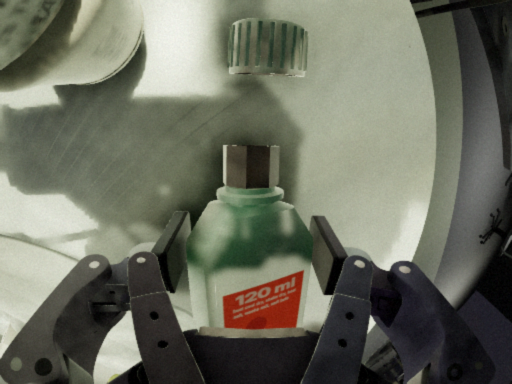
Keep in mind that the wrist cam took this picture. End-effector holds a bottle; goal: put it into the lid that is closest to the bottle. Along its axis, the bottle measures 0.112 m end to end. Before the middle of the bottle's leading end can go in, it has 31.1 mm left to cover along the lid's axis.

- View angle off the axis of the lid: 87°
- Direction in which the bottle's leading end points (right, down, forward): [0.03, -0.98, -0.20]
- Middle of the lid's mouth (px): (266, 73)
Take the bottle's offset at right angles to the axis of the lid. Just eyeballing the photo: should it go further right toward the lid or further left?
It should go further right.
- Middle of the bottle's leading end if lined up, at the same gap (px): (262, 147)
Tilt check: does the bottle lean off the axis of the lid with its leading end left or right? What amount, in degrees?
Left, 1°
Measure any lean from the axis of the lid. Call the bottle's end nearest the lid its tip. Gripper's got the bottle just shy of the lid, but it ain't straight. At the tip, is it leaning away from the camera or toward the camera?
Away
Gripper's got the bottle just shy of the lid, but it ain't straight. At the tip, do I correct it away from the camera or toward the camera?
Toward
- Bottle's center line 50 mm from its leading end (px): (248, 251)
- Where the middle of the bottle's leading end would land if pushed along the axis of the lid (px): (254, 73)
